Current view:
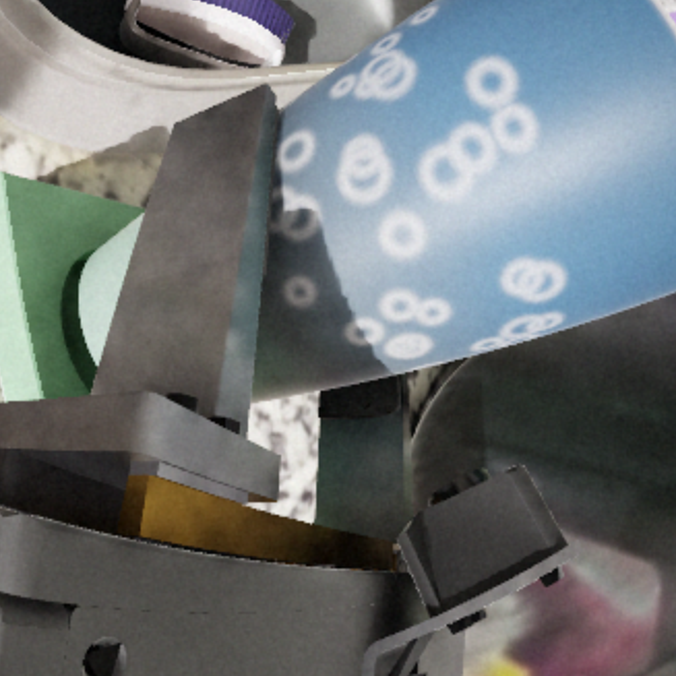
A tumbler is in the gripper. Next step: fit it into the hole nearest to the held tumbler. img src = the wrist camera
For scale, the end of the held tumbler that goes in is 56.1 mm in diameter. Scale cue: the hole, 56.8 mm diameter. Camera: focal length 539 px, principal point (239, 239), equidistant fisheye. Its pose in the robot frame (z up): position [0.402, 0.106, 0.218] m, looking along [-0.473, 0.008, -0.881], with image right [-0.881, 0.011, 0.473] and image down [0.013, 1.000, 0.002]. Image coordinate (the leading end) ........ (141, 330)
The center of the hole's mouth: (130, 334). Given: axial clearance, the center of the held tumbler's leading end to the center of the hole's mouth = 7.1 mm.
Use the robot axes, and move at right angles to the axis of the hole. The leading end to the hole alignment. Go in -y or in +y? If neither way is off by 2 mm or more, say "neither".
neither
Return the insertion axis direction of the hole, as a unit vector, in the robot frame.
[0.56, 0.36, -0.75]
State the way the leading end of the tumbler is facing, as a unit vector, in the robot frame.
[0.56, 0.40, -0.72]
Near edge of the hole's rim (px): (69, 356)
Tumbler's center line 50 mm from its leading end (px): (289, 264)
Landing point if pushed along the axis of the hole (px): (124, 336)
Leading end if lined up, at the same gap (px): (147, 327)
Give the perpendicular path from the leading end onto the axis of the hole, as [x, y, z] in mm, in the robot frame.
[-2.7, -0.2, -2.1]
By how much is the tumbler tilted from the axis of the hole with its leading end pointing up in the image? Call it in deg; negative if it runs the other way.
-2
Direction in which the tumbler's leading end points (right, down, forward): [-0.83, 0.41, 0.38]
